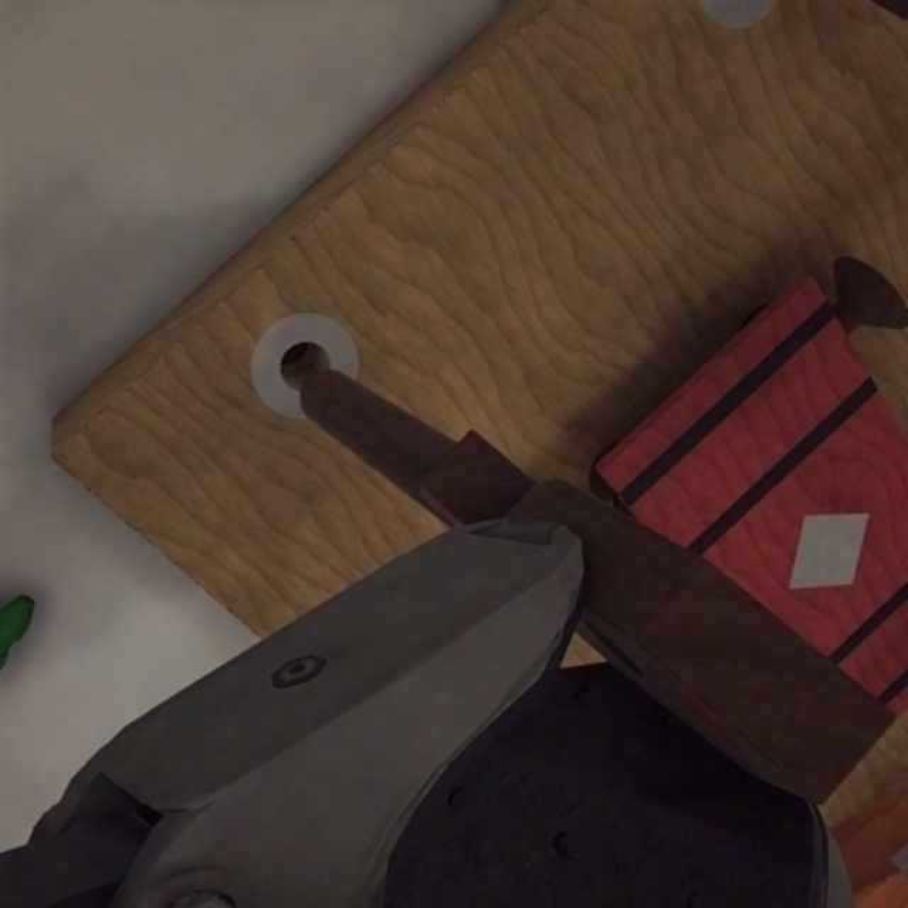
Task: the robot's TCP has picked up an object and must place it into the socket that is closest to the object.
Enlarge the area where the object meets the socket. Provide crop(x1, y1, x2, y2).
crop(190, 300, 390, 500)
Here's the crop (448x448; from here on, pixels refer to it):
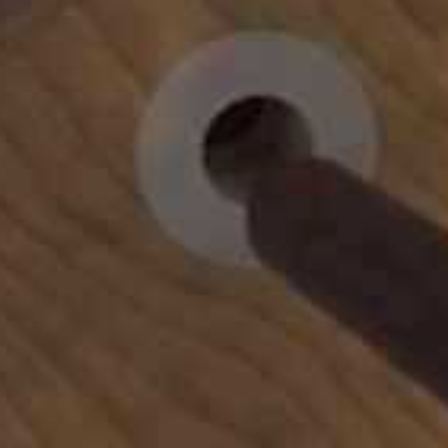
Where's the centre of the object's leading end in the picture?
(292, 209)
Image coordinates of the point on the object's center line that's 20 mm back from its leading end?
(373, 263)
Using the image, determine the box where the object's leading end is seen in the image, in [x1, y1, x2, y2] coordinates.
[240, 155, 343, 261]
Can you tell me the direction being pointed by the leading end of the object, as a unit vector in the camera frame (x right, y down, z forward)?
[-0.43, -0.27, 0.86]
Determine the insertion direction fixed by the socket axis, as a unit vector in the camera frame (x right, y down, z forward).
[-0.33, -0.32, 0.89]
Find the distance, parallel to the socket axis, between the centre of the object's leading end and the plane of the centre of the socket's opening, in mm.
28 mm
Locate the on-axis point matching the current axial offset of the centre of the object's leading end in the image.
(325, 230)
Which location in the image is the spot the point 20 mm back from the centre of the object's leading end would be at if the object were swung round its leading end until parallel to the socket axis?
(348, 276)
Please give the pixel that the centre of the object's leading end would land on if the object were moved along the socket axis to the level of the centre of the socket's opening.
(229, 131)
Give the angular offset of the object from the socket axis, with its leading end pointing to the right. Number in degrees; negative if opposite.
-6
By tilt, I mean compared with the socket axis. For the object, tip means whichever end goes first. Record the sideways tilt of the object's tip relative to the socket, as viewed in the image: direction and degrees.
Left, 6°
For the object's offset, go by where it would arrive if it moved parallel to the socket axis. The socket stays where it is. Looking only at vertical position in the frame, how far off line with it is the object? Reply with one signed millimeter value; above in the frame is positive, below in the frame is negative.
+2 mm
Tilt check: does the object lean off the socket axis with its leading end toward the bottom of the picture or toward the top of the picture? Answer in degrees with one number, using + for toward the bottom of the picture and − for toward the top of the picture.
2
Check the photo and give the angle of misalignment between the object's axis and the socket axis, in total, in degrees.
6
